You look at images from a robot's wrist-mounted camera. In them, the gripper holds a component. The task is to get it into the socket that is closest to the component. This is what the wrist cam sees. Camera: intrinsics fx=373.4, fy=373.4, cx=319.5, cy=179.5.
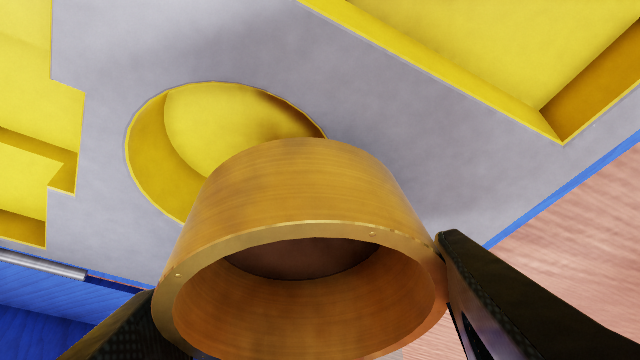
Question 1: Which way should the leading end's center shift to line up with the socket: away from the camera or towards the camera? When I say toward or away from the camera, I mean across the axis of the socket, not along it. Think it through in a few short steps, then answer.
Leading end at (300, 217), socket at (234, 177)
Gap along the axis ≈ 15.9 mm
Pushed straight in, it lands at (303, 174)
Its miss has a component of 14.6 px towards the camera
Scale that way ≈ 2.6 px/mm
Offset = 14.6 / 2.6 = 5.6 mm
=> Away
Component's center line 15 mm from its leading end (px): (304, 269)
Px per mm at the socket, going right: 3.6
